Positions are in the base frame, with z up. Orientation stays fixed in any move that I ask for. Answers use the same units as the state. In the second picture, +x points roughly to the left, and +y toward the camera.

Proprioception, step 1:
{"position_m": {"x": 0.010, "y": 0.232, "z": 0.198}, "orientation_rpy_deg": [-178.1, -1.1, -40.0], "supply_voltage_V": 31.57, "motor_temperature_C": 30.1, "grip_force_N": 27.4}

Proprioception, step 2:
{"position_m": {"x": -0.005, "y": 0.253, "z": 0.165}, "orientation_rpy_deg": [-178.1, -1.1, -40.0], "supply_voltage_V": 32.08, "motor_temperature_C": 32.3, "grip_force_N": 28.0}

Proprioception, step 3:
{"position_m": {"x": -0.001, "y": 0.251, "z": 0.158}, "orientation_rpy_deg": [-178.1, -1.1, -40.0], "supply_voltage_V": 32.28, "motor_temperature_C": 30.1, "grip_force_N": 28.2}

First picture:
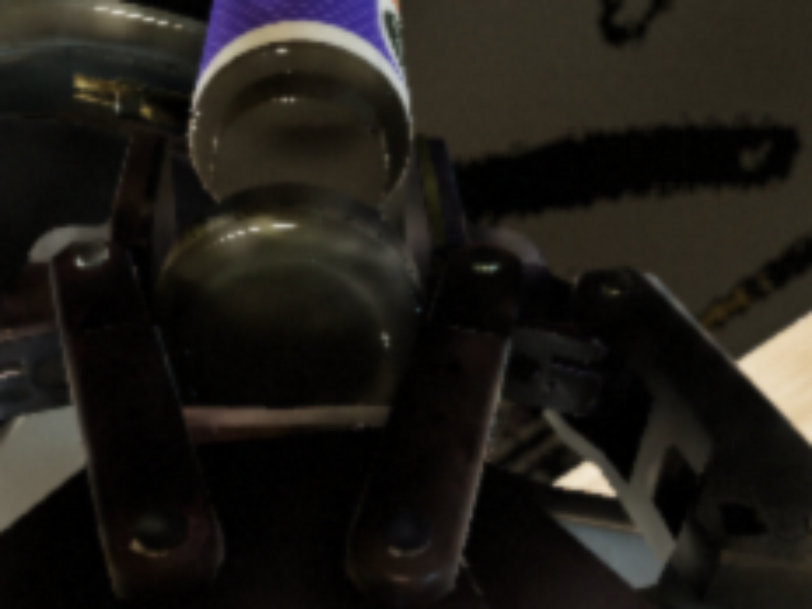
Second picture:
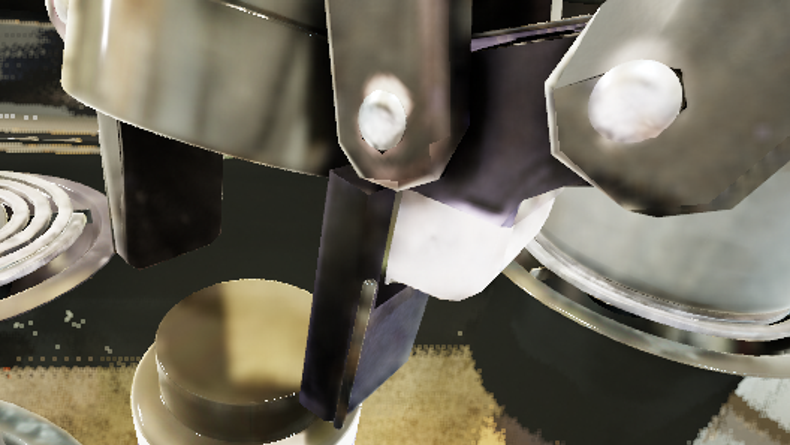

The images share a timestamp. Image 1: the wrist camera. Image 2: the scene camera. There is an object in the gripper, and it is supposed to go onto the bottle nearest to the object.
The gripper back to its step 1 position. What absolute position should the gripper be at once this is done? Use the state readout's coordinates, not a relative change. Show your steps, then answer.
Now at {"x": -0.001, "y": 0.251, "z": 0.158}
Move by {"x": 0.011, "y": -0.019, "z": 0.040}
x: -0.001 + 0.011 = 0.010
y: 0.251 - 0.019 = 0.232
z: 0.158 + 0.040 = 0.198
=> {"x": 0.010, "y": 0.232, "z": 0.198}
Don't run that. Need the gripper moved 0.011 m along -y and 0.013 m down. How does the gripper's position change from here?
{"x": 0.000, "y": -0.011, "z": -0.013}
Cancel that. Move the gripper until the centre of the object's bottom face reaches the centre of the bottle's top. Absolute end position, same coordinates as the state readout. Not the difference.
{"x": -0.003, "y": 0.250, "z": 0.120}
